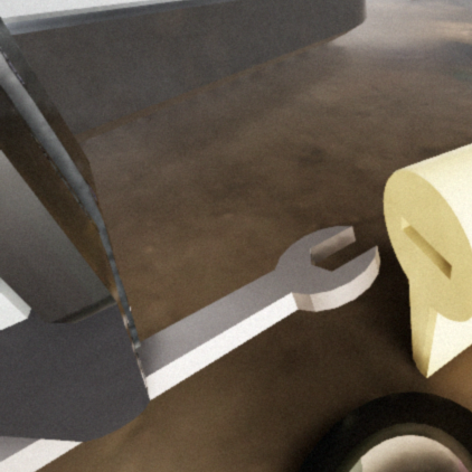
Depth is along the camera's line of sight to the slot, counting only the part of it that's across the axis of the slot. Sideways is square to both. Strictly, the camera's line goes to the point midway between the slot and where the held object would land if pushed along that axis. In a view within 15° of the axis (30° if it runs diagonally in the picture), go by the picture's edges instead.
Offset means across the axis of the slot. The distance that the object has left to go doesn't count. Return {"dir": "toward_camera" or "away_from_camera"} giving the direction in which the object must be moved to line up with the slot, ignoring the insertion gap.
{"dir": "away_from_camera"}
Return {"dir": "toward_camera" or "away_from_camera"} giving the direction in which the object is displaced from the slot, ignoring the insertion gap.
{"dir": "toward_camera"}
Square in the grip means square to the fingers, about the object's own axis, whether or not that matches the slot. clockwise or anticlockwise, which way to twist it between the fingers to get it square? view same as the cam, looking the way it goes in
clockwise
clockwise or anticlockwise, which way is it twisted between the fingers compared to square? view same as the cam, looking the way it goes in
anticlockwise
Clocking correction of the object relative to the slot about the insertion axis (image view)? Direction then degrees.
CW 10 deg
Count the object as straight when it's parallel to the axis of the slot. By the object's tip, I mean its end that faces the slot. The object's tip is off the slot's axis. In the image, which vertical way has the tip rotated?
Up
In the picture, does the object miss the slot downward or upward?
It misses upward in the picture.
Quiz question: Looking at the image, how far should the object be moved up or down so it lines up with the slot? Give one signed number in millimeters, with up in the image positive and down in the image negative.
-7.1 mm
